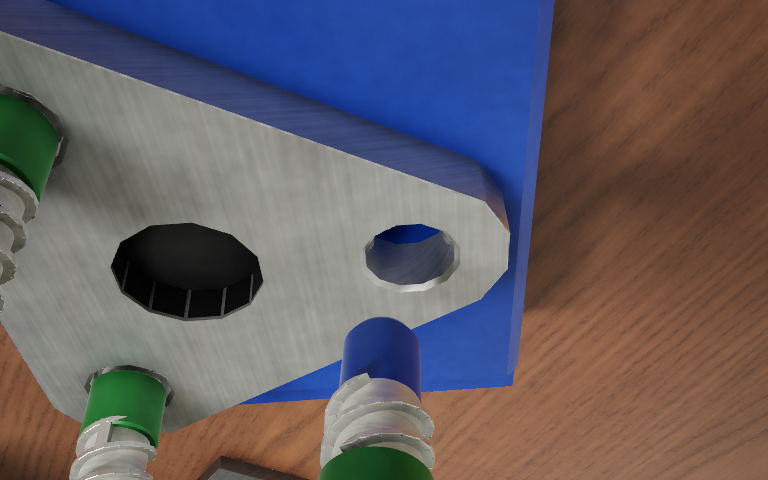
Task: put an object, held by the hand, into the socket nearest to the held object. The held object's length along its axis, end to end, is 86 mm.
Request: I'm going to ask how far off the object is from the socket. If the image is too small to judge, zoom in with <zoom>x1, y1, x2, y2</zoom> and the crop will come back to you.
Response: <zoom>200, 40, 640, 480</zoom>
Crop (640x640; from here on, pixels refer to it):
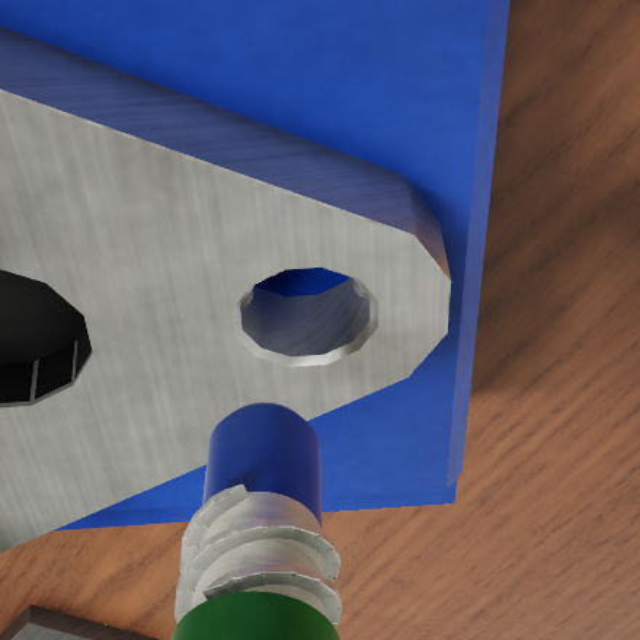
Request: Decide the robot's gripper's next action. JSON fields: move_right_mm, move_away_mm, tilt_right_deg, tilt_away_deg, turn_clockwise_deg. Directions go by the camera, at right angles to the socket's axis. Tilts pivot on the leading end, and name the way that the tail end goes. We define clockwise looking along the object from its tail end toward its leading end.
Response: {"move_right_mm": 7.5, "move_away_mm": 4.5, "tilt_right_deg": 3, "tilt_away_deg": 14, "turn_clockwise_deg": 0}
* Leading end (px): [264, 436]
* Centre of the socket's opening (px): [306, 319]
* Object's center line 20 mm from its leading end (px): [260, 535]
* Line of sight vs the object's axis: 39°
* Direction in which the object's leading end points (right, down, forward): [0.02, -0.54, 0.84]
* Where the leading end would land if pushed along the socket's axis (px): [257, 303]
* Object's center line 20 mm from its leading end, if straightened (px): [271, 558]
